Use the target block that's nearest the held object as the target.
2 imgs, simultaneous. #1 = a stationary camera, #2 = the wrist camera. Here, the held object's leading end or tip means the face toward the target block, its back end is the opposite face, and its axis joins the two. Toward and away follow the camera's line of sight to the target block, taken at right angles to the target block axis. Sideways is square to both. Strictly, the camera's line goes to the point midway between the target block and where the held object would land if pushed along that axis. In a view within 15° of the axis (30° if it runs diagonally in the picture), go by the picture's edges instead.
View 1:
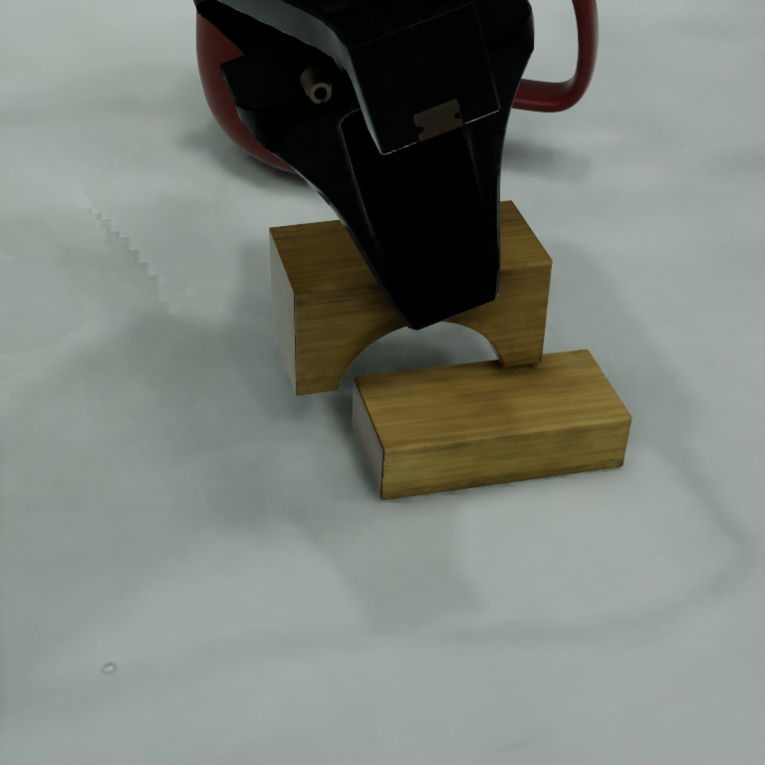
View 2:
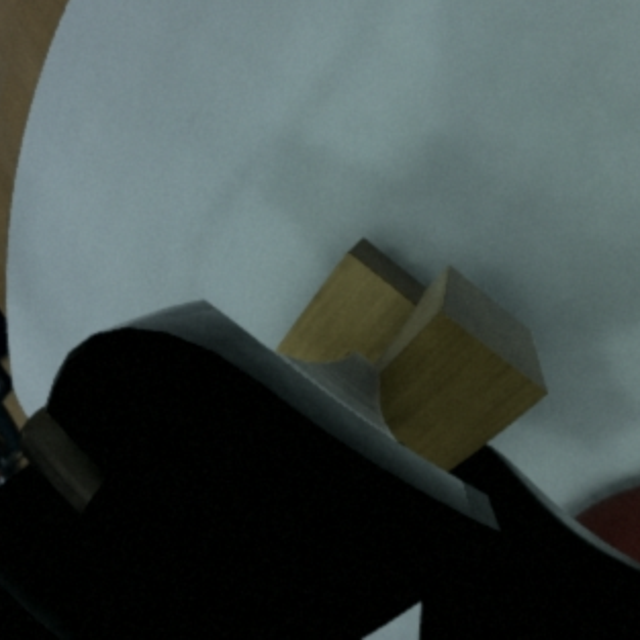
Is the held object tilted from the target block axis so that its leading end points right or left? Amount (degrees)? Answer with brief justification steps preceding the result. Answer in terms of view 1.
Leading end at (405, 344)
10 mm back along its center line: (406, 309)
If it were straight, that would be at (407, 309)
The difference has a component of 1.0 px left
At about 4.32 px/mm, that's 1.0 / 4.32 = 0.2 mm
Its back end leans asin(0.2 / 10) = 1° that way, so its leading end points right
So: Right, 1°
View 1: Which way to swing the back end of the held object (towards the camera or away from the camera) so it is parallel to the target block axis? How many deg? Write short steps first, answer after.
If it were straight, the held object would be seen about 55° from end-on
It's seen about 55° from end-on
Its back end leans 55 - 55 = 0°
So: 0°
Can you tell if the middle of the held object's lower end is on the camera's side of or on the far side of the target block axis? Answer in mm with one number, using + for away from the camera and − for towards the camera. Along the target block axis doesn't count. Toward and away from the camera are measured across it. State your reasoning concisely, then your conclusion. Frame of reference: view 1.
View 1: leading end at (405, 344), target block at (491, 396)
View 2: leading end at (421, 370), target block at (331, 352)
Let g be the gap along the axis, d the offset away from view 1's camera, and s the offset to the right in view 1
s ≈ -21.0 mm
In view 1 it looks 9.7 mm out along the axis: 0.8 g + 0.6 d + 0.02 s = 9.7
In view 2 it looks 23.6 mm across the axis (right is positive): 0.9 d - 0.44 s = 23.6
Solving: g = 0.7 mm, d = 16.0 mm
So: 16.0
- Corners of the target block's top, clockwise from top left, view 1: (351, 374), (588, 346), (635, 417), (382, 451)
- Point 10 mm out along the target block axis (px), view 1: (495, 360)
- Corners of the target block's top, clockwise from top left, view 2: (347, 249), (432, 317), (322, 428), (254, 377)
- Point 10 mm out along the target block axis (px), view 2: (319, 371)
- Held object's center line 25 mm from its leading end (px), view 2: (408, 429)
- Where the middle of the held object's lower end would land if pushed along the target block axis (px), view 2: (421, 369)
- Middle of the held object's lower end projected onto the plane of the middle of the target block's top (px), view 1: (404, 347)
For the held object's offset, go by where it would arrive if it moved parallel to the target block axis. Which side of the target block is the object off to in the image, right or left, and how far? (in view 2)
Right, 25.3 mm
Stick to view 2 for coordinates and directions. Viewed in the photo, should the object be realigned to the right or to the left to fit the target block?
Left
